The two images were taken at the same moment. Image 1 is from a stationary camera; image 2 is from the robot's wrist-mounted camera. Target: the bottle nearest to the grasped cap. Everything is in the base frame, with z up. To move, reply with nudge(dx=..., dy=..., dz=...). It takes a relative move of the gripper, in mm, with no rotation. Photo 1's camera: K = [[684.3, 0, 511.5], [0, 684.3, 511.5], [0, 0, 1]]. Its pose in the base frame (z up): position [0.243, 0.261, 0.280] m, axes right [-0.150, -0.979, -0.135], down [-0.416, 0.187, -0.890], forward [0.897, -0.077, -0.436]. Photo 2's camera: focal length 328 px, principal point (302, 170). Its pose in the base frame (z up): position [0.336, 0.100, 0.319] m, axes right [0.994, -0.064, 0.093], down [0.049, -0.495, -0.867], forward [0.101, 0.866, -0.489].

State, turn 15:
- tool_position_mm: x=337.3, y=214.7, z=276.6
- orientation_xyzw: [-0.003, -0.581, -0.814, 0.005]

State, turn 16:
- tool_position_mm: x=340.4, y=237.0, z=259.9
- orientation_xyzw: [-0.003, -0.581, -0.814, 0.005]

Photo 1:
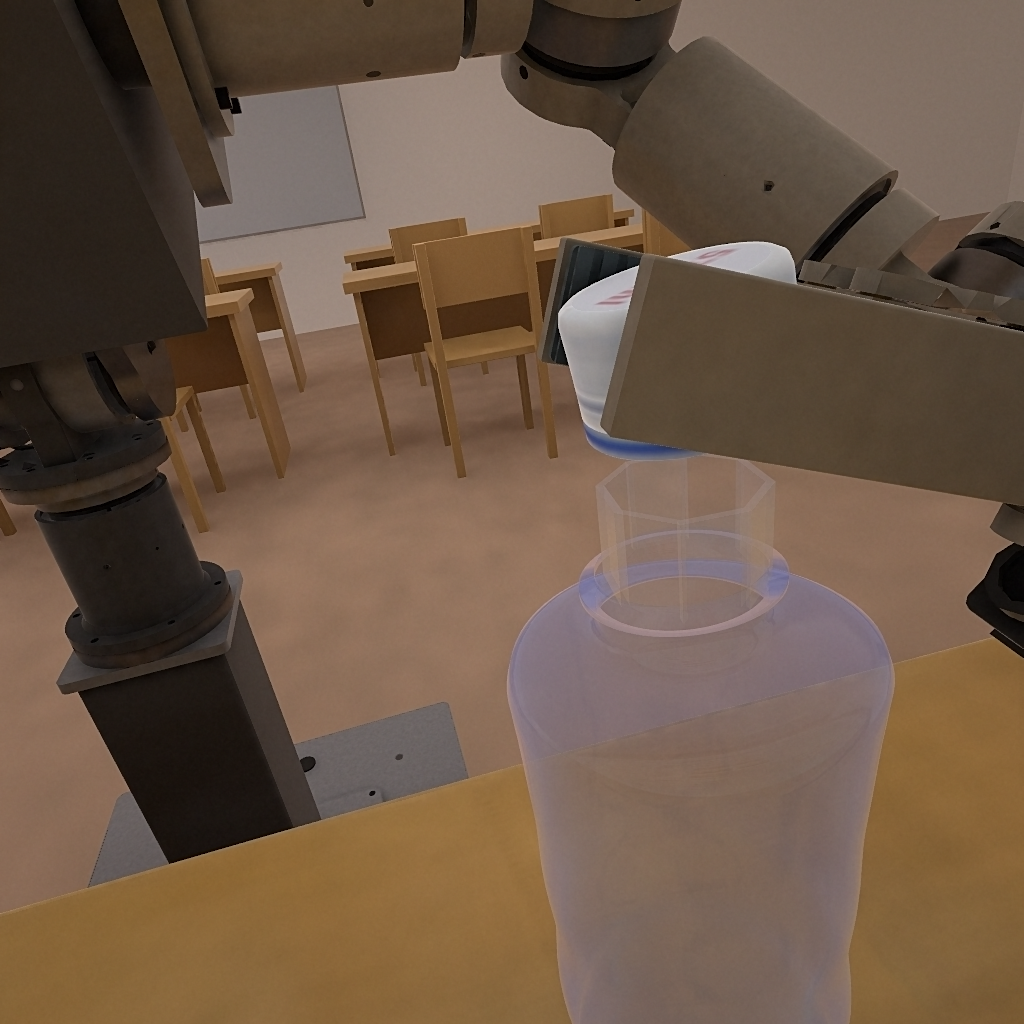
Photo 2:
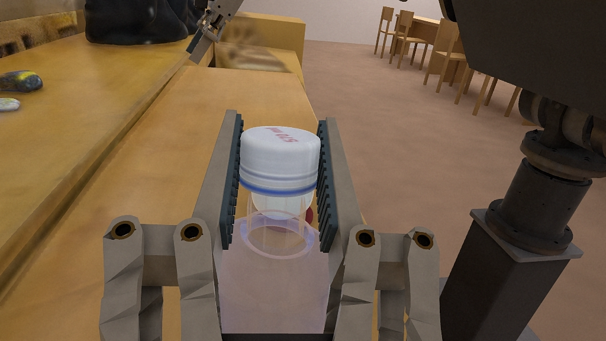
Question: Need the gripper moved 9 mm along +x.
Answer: nudge(dx=9.0, dy=0.0, dz=0.0)

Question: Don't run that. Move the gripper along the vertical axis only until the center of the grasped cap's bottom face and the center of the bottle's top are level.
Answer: nudge(dx=0.0, dy=0.0, dz=-12.2)

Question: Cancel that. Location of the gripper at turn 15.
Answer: x=337.3, y=214.7, z=276.6

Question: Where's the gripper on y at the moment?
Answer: 237.0
